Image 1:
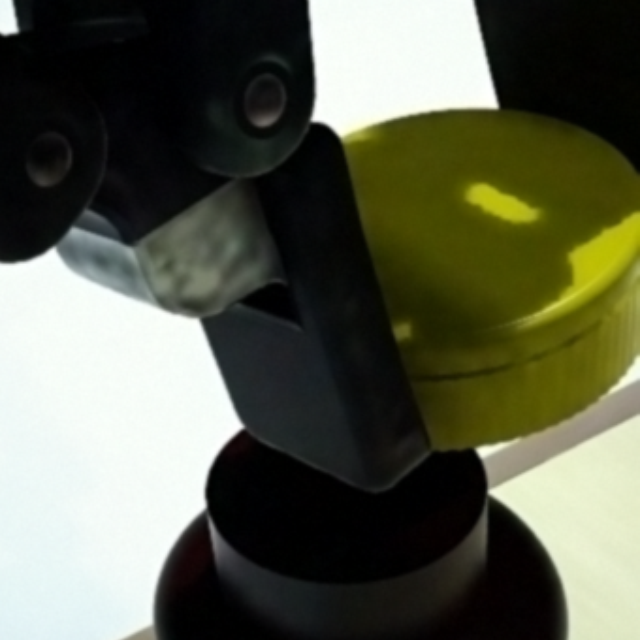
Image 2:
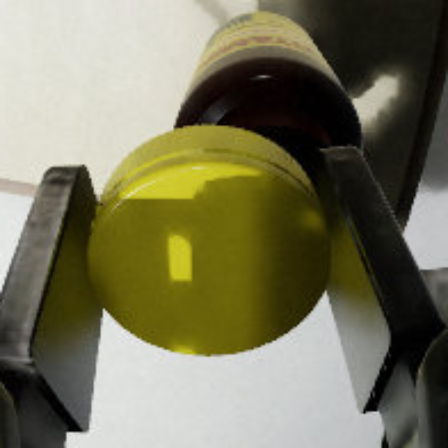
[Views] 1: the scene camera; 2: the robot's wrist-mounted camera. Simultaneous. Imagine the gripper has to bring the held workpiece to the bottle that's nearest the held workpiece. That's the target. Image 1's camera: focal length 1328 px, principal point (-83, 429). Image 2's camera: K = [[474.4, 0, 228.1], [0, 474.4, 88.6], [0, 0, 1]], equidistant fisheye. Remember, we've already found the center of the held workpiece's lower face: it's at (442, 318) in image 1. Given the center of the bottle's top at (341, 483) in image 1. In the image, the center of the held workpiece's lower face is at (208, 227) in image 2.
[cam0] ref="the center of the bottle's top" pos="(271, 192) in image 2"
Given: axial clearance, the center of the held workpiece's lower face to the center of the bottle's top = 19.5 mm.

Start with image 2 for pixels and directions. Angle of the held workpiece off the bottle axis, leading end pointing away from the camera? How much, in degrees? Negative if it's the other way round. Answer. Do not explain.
1
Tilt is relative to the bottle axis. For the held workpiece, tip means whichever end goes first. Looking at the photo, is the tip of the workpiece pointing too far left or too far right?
It's pointing too far left.
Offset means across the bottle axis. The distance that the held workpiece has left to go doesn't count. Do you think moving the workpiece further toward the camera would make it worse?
Yes
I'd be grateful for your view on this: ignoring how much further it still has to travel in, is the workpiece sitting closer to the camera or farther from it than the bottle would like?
closer
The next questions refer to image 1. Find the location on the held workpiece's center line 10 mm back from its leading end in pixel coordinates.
(436, 248)
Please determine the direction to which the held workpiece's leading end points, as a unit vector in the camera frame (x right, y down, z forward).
[0.32, 0.69, 0.65]
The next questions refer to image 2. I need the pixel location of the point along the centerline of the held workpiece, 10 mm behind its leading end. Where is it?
(210, 260)
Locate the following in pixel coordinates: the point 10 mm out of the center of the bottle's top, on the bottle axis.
(273, 216)
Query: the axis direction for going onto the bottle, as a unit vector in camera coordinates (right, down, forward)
[0.04, -0.29, 0.96]
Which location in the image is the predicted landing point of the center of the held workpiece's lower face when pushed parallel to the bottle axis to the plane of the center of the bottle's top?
(215, 177)
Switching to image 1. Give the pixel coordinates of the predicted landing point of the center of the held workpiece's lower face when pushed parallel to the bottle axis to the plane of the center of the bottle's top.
(443, 448)
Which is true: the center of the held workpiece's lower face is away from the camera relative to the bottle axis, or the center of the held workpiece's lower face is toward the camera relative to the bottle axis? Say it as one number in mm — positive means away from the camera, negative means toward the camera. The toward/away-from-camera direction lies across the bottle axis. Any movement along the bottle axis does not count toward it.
5.5
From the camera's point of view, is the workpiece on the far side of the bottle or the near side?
The far side
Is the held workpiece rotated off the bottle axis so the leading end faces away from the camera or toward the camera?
Away
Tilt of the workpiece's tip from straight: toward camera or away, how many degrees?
Away, 4°
